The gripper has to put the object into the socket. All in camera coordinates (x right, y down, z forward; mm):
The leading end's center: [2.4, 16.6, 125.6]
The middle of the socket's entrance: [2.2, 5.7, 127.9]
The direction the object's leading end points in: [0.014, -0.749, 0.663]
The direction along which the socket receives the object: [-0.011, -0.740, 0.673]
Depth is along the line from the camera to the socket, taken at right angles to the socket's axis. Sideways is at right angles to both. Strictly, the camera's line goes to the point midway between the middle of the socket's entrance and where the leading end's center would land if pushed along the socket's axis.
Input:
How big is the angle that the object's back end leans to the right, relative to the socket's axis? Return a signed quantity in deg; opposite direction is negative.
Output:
-1.5
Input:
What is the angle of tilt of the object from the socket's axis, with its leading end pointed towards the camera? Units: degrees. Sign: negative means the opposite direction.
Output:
+0.8
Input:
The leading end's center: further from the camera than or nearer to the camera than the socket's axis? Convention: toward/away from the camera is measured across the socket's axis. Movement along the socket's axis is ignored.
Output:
further
